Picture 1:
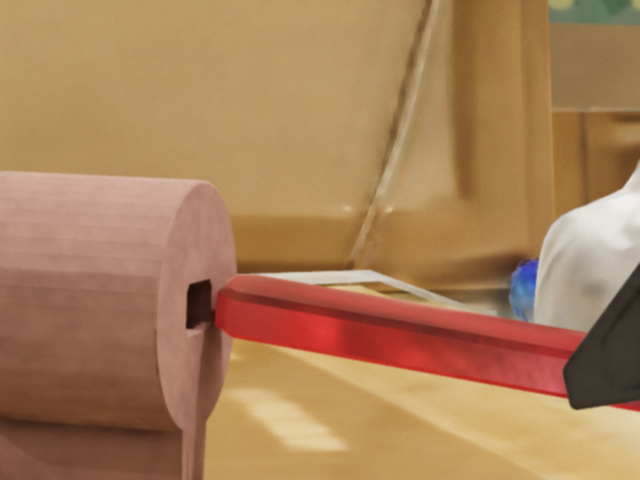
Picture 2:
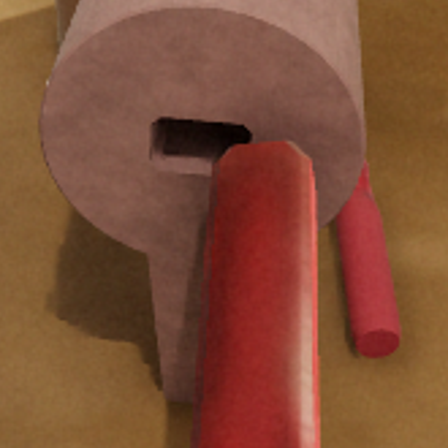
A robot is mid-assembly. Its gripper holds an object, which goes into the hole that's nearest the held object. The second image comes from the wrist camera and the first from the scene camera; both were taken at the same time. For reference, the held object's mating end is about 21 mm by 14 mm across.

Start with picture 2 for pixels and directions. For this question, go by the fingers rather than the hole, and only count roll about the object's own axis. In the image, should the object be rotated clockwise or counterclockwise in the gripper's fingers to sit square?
clockwise

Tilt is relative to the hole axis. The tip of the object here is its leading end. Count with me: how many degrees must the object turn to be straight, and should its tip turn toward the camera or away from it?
7 degrees, away from the camera.

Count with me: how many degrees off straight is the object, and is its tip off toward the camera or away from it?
7 degrees, toward the camera.

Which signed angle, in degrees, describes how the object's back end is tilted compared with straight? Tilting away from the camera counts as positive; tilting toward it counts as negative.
+7°

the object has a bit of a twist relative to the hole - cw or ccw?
ccw

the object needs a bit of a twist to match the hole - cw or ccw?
cw

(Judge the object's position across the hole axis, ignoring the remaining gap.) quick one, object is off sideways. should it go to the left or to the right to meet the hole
to the left

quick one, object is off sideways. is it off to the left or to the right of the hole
to the right
